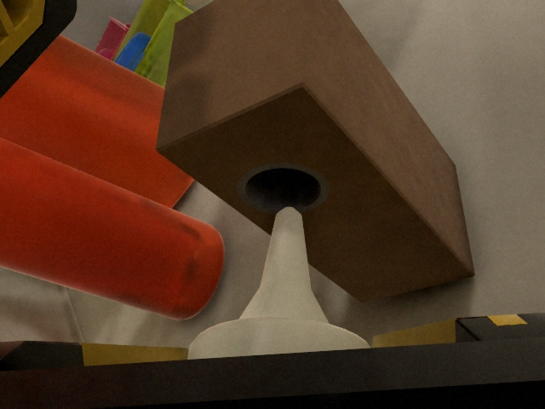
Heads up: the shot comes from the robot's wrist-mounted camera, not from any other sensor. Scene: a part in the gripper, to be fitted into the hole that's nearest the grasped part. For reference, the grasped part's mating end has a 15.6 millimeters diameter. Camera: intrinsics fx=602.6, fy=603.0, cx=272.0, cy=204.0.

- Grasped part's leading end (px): (289, 209)
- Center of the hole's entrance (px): (283, 190)
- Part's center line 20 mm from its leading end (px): (286, 281)
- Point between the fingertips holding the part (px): (282, 372)
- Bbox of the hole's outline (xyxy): [245, 168, 320, 210]
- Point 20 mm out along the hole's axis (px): (282, 262)
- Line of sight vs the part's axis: 57°
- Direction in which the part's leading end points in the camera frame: [0.05, -0.83, 0.55]
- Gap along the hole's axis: 3.5 mm
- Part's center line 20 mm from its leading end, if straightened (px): (288, 282)
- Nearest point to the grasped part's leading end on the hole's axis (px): (282, 202)
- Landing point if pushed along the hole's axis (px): (289, 198)

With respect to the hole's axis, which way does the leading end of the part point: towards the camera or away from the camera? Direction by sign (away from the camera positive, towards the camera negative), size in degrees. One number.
1

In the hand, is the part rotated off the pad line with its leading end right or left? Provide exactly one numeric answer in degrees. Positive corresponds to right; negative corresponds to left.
5

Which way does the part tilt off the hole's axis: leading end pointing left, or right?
Right

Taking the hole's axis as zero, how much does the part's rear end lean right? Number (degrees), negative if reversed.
-2

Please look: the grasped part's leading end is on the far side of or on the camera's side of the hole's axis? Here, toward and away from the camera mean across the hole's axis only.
Far side

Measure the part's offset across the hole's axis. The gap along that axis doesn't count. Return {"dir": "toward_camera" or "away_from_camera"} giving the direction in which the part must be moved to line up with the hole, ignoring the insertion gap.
{"dir": "toward_camera"}
